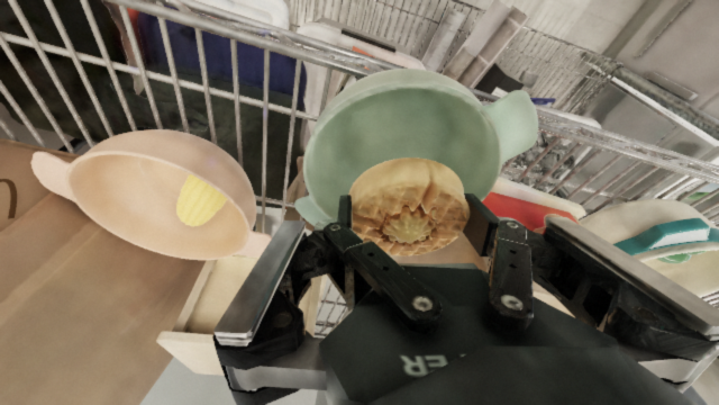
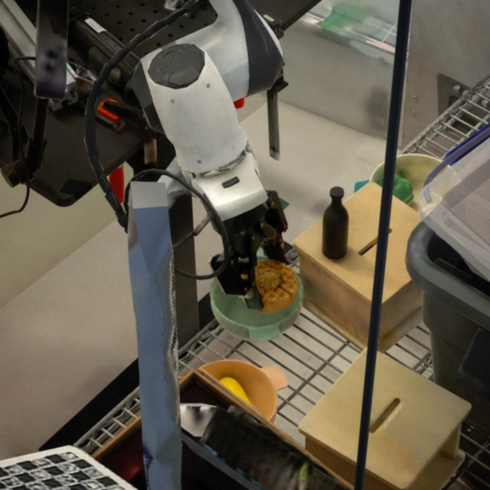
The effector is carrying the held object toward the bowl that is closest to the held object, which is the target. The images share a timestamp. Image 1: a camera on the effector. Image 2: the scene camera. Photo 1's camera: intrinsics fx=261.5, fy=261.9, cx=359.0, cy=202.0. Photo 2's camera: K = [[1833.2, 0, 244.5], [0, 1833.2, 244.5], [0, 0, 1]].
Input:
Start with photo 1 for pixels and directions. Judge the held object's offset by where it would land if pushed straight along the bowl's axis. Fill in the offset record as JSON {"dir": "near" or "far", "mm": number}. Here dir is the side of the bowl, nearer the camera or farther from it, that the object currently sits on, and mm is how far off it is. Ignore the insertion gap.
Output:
{"dir": "far", "mm": 15.7}
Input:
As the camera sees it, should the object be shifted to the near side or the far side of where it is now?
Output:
the near side
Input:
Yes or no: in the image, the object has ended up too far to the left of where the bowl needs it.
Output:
No
